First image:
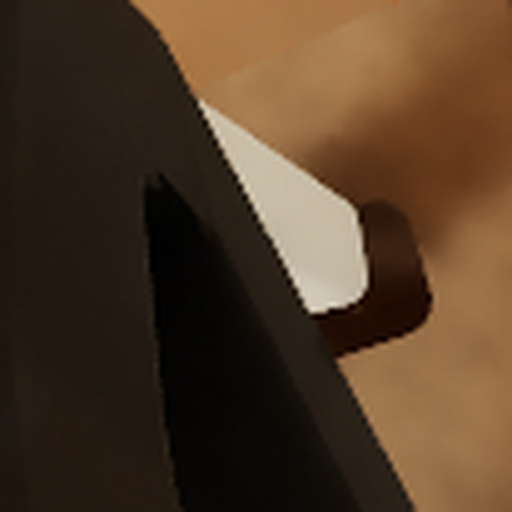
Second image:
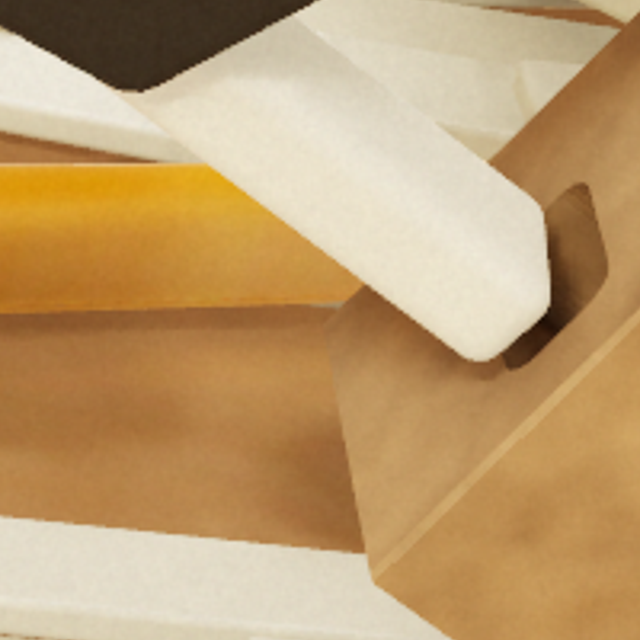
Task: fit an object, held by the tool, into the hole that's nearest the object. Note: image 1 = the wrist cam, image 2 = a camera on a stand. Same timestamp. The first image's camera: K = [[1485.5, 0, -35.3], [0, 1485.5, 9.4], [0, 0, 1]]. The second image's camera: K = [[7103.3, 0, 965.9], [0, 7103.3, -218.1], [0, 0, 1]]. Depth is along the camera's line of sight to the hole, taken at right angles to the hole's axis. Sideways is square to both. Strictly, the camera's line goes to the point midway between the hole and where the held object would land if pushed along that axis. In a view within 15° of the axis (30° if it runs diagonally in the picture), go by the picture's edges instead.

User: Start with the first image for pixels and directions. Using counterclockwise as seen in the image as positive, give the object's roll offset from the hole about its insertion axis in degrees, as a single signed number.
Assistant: -6

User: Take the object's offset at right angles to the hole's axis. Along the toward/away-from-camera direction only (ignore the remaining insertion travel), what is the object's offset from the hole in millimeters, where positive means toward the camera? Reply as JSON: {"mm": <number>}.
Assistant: {"mm": -2.1}

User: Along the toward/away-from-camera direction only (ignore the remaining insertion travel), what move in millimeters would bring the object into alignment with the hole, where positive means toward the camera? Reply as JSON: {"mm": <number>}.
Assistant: {"mm": 2.1}

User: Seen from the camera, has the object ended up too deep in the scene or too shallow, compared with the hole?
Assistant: Too deep
